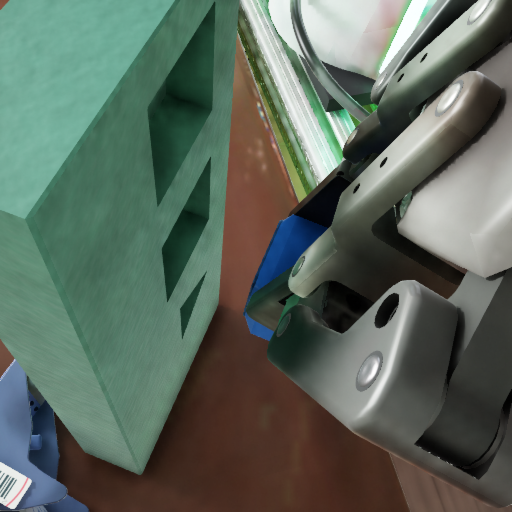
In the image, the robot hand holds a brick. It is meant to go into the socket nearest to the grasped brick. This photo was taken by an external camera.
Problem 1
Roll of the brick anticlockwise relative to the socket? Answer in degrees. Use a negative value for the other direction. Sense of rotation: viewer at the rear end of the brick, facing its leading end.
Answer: -1.1

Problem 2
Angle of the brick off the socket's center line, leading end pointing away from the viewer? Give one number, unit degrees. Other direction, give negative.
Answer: -2.5

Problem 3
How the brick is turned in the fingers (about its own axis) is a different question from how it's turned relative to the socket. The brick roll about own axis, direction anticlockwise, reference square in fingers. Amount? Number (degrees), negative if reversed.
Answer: -1.3

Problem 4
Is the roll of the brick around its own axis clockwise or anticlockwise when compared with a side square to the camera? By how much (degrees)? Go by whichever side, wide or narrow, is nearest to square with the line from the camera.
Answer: 29.3° clockwise

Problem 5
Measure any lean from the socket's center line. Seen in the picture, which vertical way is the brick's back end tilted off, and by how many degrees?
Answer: Down, 2.1°

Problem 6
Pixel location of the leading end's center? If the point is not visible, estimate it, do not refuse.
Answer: [261, 267]

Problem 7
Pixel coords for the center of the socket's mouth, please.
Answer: [188, 231]

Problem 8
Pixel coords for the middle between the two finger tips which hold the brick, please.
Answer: [294, 278]

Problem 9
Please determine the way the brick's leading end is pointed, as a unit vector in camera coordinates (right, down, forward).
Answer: [-0.92, -0.38, 0.06]

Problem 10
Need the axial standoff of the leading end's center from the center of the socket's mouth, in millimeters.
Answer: 26.3

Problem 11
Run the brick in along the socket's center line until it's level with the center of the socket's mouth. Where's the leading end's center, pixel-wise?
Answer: [186, 240]

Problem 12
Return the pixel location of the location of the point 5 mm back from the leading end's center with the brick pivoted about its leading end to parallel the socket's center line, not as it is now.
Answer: [275, 273]
